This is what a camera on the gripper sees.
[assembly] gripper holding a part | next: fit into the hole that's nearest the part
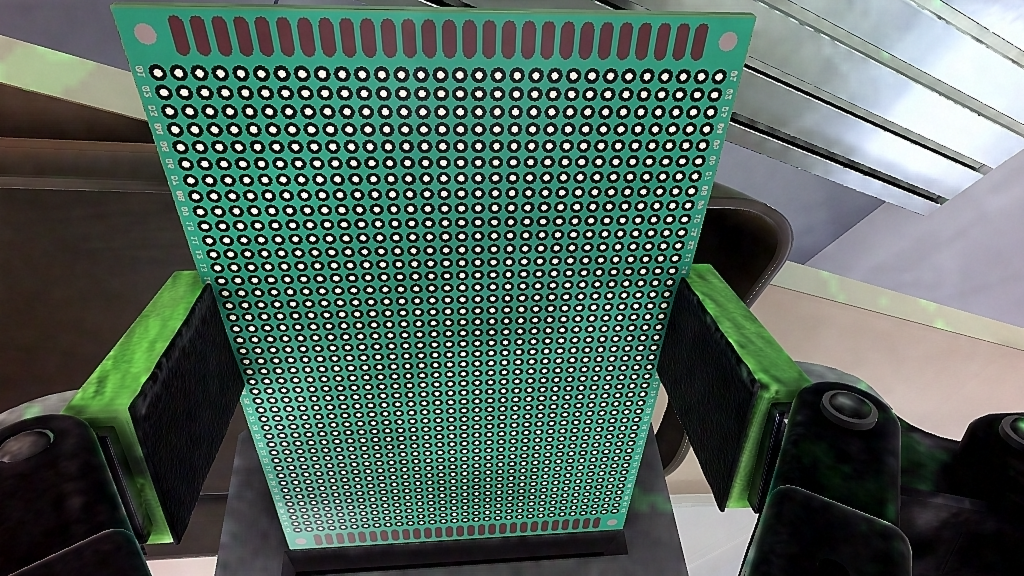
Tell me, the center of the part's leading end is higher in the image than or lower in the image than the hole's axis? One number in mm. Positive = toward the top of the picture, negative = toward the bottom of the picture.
2.6
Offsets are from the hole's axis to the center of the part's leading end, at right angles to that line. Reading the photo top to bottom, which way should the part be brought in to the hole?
Toward the bottom
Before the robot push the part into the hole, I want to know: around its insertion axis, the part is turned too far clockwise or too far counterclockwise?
Too far clockwise
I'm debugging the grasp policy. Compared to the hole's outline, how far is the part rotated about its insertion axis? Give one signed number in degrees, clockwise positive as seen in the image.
2°
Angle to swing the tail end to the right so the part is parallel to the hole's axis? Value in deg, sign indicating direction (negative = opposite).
5
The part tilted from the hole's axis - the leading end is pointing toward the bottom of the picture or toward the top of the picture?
down
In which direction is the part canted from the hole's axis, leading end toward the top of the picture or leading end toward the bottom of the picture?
down
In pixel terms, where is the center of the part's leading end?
(460, 536)
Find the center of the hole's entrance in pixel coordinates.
(462, 552)
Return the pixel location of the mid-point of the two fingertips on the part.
(452, 294)
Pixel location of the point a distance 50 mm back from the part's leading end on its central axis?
(457, 394)
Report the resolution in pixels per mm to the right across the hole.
4.1
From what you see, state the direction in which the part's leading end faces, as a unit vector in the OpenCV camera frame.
[-0.04, 0.79, 0.61]
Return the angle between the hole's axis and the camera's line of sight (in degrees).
15 deg
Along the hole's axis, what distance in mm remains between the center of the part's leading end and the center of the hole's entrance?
Can't tell exactly from nearly end-on: probably 0 to 11 mm. A look from the side would settle it.
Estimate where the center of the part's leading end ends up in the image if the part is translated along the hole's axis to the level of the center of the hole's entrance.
(458, 541)
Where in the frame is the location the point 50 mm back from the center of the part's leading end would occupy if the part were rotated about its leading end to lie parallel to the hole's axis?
(480, 457)
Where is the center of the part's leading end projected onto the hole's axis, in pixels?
(463, 547)
